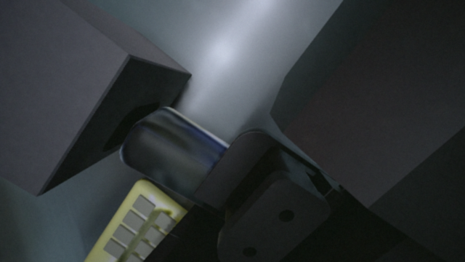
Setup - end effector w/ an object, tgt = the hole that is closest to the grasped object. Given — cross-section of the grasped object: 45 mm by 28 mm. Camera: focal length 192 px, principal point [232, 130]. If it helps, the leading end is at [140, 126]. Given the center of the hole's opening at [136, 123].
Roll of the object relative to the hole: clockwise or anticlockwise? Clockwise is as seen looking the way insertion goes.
Anticlockwise

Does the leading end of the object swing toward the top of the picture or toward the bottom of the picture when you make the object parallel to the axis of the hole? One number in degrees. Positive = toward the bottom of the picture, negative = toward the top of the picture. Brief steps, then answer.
Leading end at [140, 126]
30 mm back along its center line: [185, 153]
If it were straight, that would be at [183, 156]
The difference has a component of 4.0 px toward the top of the picture
At about 1.7 px/mm, that's 4.0 / 1.7 = 2.4 mm
Its rear end leans asin(2.4 / 30) = 5° that way, so its leading end points toward the bottom of the picture
=> -5

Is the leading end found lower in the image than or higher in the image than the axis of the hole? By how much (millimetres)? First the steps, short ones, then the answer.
Leading end at [140, 126], hole at [136, 123]
Gap along the axis ≈ 3.1 mm
Pushed straight in, it lands at [136, 123]
Its miss has a component of 0.5 px toward the top of the picture
Scale that way ≈ 1.8 px/mm
Offset = 0.5 / 1.8 = 0.3 mm
=> Higher, 0.3 mm

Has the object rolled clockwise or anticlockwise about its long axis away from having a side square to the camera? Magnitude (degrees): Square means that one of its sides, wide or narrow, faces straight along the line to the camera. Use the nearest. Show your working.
Across its leading end, its midline runs from [133, 140] to [148, 112]
Square to the camera, that would run from [129, 141] to [151, 112]
So it's rolled about 30° anticlockwise
=> Anticlockwise, 30°

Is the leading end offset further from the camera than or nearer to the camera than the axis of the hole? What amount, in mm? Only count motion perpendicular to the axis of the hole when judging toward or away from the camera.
Hard to tell from this view: somewhere between 3.0 mm nearer and 7.0 mm further. A closer look or another angle would help.

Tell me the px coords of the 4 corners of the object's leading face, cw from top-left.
[131, 122], [161, 105], [147, 129], [114, 154]

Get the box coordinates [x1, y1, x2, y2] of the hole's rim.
[102, 101, 160, 151]

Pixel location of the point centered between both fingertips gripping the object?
[233, 168]

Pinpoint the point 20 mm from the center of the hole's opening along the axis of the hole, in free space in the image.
[164, 144]

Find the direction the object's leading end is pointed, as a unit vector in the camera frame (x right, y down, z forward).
[-0.82, -0.54, -0.18]

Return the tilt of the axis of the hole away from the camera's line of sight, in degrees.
77°

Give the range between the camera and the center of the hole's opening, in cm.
12.4 cm

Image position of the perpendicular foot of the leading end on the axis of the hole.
[140, 127]

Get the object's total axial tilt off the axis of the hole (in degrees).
4°
